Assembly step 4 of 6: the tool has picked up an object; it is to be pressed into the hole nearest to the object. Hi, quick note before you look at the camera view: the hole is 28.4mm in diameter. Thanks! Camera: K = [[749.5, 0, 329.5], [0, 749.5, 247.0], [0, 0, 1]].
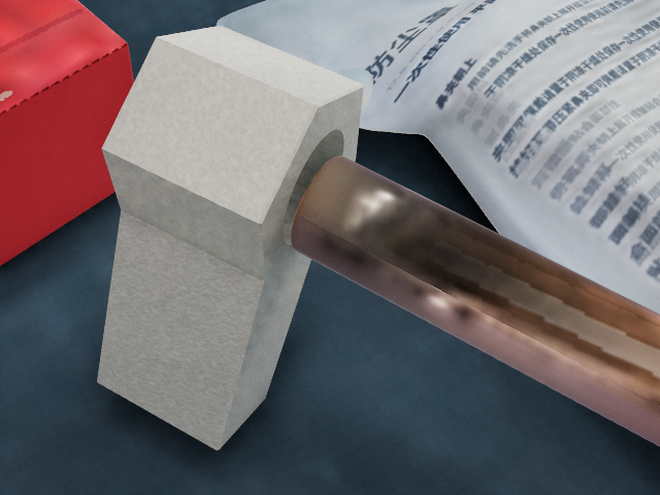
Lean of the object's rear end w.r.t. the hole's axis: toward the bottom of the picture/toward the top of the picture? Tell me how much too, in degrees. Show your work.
Leading end at (314, 200)
50 mm back along its center line: (516, 305)
If it were straight, that would be at (521, 296)
The difference has a component of 10.6 px toward the bottom of the picture
At about 4.72 px/mm, that's 10.6 / 4.72 = 2.2 mm
Its rear end leans asin(2.2 / 50) = 3° that way, so its leading end points toward the top of the picture
=> 3 degrees down
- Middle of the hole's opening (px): (314, 188)
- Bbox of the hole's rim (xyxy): [283, 129, 344, 244]
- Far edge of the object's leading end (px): (326, 205)
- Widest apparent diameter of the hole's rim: 125 px
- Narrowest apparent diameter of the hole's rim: 36 px
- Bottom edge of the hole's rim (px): (288, 244)
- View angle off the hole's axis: 73 degrees
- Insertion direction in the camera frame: [-0.88, -0.42, 0.23]
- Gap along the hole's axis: 1.5 mm
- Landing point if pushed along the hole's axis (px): (308, 198)
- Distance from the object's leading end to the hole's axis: 2.9 mm
